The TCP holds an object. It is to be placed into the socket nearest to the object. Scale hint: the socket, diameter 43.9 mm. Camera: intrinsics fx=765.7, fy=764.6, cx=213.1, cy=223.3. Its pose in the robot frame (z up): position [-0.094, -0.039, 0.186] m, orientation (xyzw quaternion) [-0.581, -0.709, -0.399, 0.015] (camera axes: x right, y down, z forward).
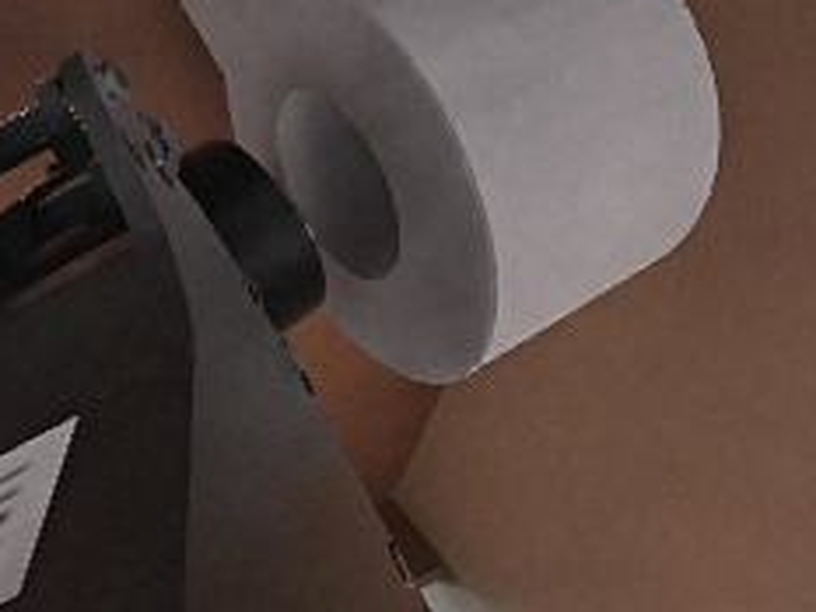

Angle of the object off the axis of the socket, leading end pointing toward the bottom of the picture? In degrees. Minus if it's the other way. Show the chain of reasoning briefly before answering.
Leading end at (260, 224)
10 mm back along its center line: (222, 249)
If it were straight, that would be at (219, 244)
The difference has a component of 6.2 px toward the bottom of the picture
At about 4.83 px/mm, that's 6.2 / 4.83 = 1.3 mm
Its back end leans asin(1.3 / 10) = 7° that way, so its leading end points toward the top of the picture
Answer: -7
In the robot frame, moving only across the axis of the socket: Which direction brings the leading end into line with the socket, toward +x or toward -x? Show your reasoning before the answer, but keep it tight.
Move toward the bottom of the picture ≈ -0.3 mm, along [0.60, 0.34, 0.72]
Move further from the camera ≈ -2.9 mm, along [0.63, 0.36, -0.69]
x: -0.3 × 0.6 + -2.9 × 0.63 = -2.0 mm
Answer: -x
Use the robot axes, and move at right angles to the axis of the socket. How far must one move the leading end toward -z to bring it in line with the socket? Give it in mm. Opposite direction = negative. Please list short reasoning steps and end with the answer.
Move toward the bottom of the picture ≈ -0.3 mm, along [0.60, 0.34, 0.72]
Move further from the camera ≈ -2.9 mm, along [0.63, 0.36, -0.69]
z: -0.3 × 0.72 + -2.9 × -0.69 = 1.8 mm
Answer: -1.8
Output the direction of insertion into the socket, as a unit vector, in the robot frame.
[-0.50, 0.87, 0.00]
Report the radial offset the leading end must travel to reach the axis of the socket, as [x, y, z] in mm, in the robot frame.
[-2.0, -1.1, 1.8]
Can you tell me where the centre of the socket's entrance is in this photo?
(333, 187)
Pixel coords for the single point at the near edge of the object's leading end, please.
(296, 207)
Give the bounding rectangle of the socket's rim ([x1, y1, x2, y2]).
[277, 90, 400, 280]
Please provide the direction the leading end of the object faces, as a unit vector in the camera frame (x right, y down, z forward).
[0.80, -0.52, 0.30]
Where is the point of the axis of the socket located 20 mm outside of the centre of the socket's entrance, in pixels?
(253, 226)
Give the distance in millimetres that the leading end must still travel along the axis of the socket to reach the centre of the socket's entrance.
17.5 mm
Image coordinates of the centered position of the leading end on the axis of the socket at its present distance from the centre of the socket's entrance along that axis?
(263, 221)
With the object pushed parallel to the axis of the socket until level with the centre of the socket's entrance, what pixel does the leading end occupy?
(328, 191)
